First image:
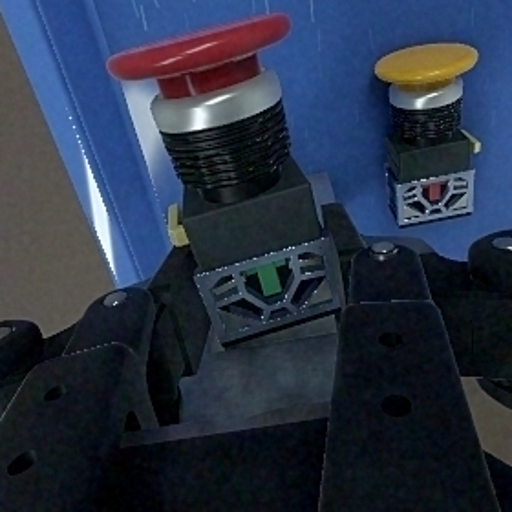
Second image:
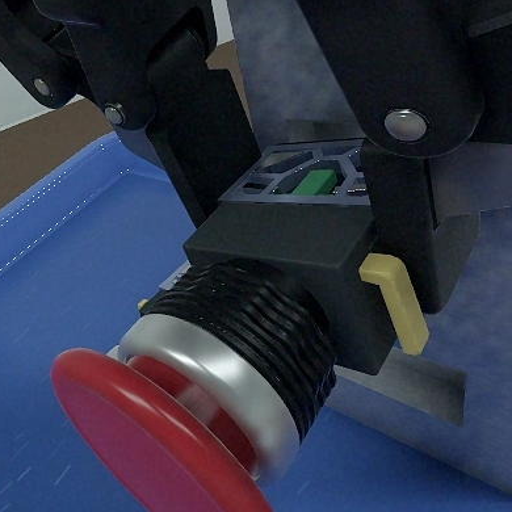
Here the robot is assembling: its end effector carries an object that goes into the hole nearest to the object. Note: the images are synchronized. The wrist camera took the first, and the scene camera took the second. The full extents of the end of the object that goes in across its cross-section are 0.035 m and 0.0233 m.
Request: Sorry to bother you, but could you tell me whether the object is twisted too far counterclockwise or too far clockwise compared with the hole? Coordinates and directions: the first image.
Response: Counterclockwise

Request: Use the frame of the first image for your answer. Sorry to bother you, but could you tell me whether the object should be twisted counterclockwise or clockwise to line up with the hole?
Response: Clockwise

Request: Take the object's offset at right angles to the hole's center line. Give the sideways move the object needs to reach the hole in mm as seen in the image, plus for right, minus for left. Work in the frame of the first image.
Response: -2.2 mm

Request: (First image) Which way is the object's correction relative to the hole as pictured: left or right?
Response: Left

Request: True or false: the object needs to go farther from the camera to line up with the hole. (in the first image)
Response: False

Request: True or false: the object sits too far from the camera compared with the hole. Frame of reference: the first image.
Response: True

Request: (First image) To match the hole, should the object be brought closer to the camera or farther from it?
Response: Closer

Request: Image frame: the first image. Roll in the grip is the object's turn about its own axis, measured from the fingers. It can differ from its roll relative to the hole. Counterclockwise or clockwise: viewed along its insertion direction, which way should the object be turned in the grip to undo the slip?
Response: It should be turned clockwise in the grip.

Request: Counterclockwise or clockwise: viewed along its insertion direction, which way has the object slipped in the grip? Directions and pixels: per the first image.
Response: It has slipped counterclockwise in the grip.

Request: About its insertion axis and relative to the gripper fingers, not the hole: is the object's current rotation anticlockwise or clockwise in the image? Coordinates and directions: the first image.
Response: anticlockwise
